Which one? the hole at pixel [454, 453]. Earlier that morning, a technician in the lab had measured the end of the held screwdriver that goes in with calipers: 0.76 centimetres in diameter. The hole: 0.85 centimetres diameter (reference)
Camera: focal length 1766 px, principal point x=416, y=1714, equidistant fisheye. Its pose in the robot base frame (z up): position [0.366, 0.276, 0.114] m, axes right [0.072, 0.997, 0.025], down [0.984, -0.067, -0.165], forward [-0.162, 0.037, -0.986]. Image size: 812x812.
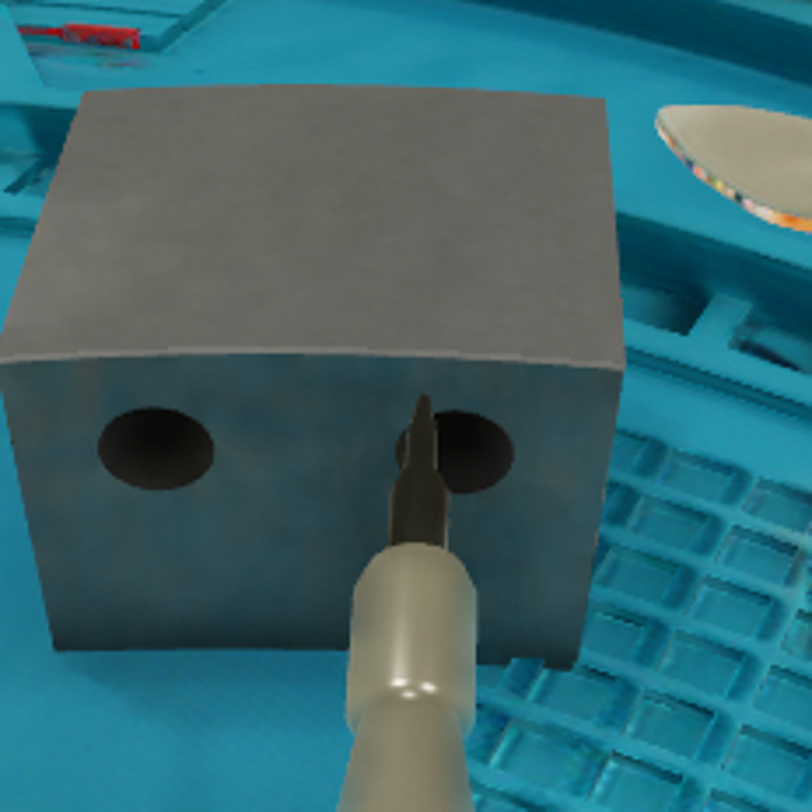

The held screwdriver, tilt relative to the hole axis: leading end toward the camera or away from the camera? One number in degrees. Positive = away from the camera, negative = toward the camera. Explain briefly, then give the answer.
Leading end at x=424, y=397
30 mm back along its center line: x=410, y=717
If it were straight, that would be at x=408, y=700
The difference has a component of 17.6 px away from the camera
At about 10.94 px/mm, that's 17.6 / 10.94 = 1.6 mm
Its back end leans asin(1.6 / 30) = 3° that way, so its leading end points toward the camera
Answer: -3
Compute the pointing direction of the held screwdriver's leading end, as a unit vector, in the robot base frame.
[-0.99, 0.10, 0.05]
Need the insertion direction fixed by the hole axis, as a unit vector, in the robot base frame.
[-0.99, 0.11, 0.00]
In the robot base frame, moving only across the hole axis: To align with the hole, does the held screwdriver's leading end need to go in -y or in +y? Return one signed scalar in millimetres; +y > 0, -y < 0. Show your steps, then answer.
Move right ≈ 2.3 mm, along [0.11, 0.99, 0.00]
Move away from the camera ≈ 7.7 mm, along [0.00, 0.00, -1.00]
y: 2.3 × 0.99 + 7.7 × 0.0 = 2.3 mm
Answer: 2.3
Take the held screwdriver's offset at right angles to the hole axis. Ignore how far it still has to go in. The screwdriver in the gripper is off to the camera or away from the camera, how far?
To the camera, 7.7 mm.
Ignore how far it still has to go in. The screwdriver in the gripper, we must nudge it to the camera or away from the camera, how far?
Away from the camera, 7.7 mm.
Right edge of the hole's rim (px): x=513, y=456
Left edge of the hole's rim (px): x=395, y=451
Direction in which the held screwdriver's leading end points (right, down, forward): [0.03, -0.99, 0.11]
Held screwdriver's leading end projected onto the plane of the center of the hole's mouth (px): x=425, y=373
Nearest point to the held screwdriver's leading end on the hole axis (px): x=453, y=478
